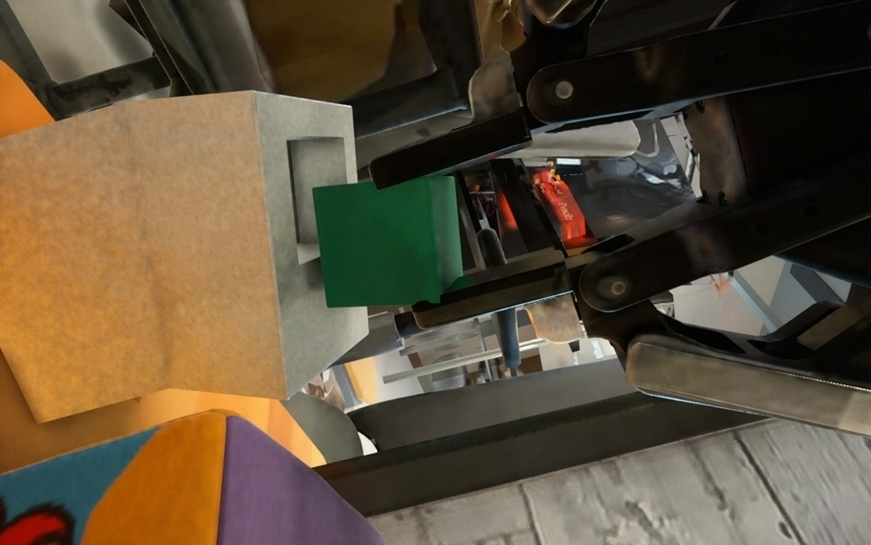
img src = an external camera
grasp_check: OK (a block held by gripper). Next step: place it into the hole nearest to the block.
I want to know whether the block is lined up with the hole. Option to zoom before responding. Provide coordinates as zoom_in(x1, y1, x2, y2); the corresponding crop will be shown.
zoom_in(170, 60, 540, 430)
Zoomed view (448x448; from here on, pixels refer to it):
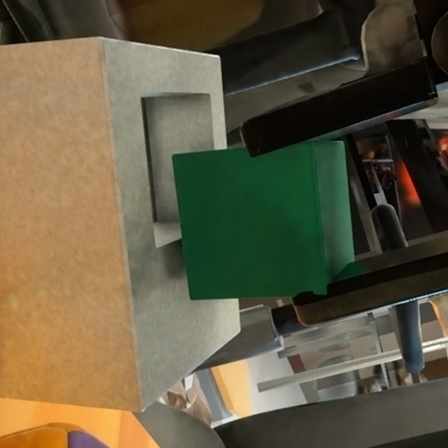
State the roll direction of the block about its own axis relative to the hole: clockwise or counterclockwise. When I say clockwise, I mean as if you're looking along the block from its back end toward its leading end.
Clockwise
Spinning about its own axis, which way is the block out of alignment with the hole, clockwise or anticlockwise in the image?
It's out clockwise.
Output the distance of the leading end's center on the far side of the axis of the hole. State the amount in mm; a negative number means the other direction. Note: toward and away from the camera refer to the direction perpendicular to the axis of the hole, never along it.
1.2
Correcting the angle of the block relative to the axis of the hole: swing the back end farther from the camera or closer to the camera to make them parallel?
Closer
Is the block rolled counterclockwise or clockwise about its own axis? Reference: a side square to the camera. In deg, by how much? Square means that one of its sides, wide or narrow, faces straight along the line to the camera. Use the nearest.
4.5 deg counterclockwise
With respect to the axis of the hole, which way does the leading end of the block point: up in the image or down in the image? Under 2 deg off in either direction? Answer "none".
Down
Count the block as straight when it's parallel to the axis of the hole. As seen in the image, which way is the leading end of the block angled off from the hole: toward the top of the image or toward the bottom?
bottom
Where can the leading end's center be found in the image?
[208, 220]
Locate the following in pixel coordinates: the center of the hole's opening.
[185, 164]
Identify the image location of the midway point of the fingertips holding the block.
[277, 222]
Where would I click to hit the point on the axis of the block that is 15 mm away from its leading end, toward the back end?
[272, 215]
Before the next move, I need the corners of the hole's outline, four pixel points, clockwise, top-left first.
[139, 90], [210, 93], [220, 222], [155, 248]
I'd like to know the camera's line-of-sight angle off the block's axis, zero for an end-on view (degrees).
66.0
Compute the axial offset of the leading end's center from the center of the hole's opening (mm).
4.7
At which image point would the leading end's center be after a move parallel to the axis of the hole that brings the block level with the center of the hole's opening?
[189, 220]
